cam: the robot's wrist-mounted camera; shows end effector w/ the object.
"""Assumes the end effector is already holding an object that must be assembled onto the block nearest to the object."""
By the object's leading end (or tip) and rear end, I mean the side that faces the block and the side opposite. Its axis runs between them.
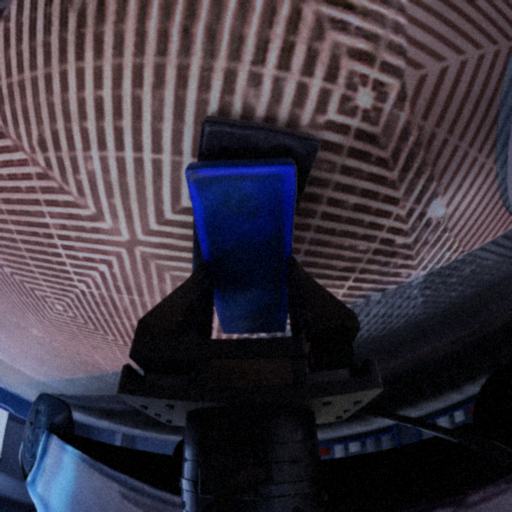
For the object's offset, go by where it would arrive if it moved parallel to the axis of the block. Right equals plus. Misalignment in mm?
5.8 mm
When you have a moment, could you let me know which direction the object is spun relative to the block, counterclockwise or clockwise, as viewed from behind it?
Counterclockwise
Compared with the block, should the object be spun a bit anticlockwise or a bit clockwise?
clockwise
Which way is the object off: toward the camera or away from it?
Away from the camera, 13.9 mm.
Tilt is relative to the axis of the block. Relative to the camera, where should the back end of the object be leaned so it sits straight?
Away from the camera
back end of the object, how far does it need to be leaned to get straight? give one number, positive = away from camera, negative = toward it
+5°
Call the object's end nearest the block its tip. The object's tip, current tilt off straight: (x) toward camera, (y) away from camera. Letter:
y
